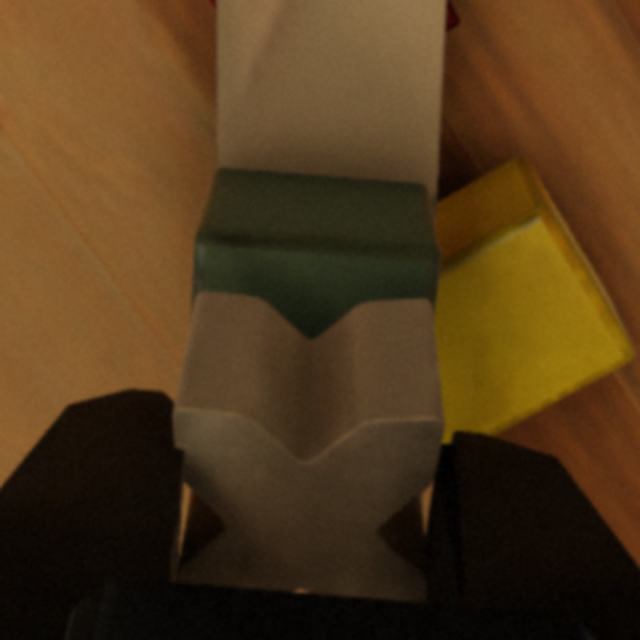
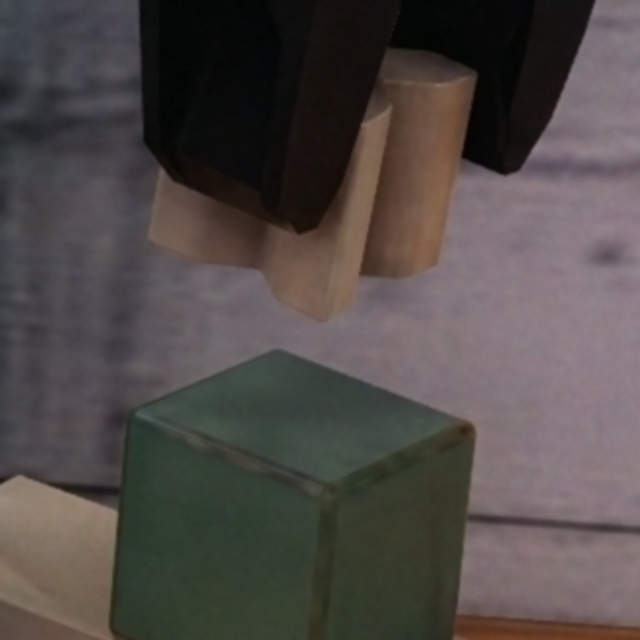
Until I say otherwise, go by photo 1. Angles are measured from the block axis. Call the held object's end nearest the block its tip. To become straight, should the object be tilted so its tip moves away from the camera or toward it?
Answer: It should be tilted so its tip moves away from the camera.
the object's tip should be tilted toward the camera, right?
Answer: no
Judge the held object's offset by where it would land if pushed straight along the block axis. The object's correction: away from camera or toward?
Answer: Away from the camera.
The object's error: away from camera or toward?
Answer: Toward the camera.
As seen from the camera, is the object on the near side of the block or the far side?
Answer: near
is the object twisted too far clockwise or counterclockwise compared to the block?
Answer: counterclockwise
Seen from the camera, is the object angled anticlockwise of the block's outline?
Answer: Yes
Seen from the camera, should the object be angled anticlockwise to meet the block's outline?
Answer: No
